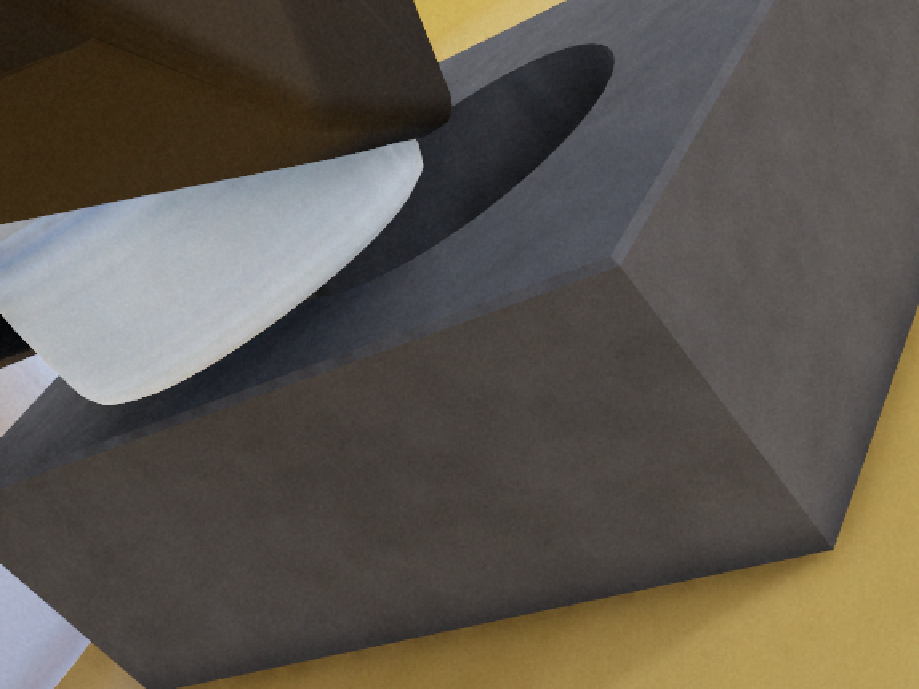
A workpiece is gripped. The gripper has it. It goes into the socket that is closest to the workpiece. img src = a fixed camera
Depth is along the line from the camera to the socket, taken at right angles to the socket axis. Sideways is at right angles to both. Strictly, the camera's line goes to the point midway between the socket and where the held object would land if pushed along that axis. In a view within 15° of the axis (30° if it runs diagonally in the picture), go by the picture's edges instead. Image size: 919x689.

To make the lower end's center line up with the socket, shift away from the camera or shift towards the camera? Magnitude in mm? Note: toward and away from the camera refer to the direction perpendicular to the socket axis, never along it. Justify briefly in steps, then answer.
Lower end at (267, 281), socket at (449, 165)
Gap along the axis ≈ 2.7 mm
Pushed straight in, it lands at (290, 306)
Its miss has a component of 12.8 px towards the camera
Scale that way ≈ 3.11 px/mm
Offset = 12.8 / 3.11 = 4.1 mm
Final answer: Away, 4.1 mm
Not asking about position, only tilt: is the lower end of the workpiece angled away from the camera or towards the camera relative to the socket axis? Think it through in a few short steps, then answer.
If it were straight, the workpiece would be seen about 76° from end-on
It's seen about 80° from end-on
Its upper end leans 80 - 76 = 4° away from the camera, so its lower end points towards the camera
Final answer: Towards
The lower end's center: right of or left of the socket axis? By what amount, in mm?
Left, 17.8 mm
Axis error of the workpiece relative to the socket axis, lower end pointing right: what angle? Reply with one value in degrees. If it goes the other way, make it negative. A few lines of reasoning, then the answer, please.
Lower end at (267, 281)
10 mm back along its center line: (183, 182)
If it were straight, that would be at (180, 185)
The difference has a component of 3.6 px right
At about 13.01 px/mm, that's 3.6 / 13.01 = 0.3 mm
Its upper end leans asin(0.3 / 10) = 2° that way, so its lower end points left
Final answer: -2
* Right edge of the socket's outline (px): (603, 45)
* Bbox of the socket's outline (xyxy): [288, 43, 614, 298]
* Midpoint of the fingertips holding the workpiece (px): (256, 155)
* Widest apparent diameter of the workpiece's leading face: 412 px
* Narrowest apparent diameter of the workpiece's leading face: 76 px
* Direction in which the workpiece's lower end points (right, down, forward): [0.51, 0.74, 0.44]
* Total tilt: 4°
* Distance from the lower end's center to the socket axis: 18.2 mm
